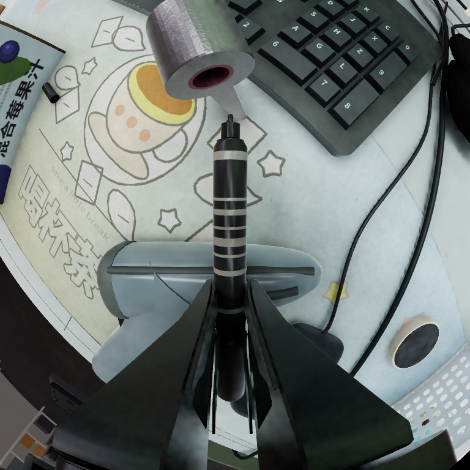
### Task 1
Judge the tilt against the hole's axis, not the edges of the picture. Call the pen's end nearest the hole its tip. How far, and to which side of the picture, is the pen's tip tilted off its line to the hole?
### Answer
19.6° to the right

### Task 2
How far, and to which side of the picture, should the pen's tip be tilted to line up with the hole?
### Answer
19.6° to the left

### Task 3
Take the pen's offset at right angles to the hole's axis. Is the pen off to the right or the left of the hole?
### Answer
It's off to the right.

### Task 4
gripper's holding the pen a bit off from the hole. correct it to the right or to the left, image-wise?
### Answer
to the left

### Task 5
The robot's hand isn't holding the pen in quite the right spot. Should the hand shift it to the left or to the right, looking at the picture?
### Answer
It should shift it to the left.

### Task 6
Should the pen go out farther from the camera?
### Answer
No

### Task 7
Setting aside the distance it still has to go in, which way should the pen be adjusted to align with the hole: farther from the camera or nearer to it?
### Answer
Nearer

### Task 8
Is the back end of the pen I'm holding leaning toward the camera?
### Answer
Yes.
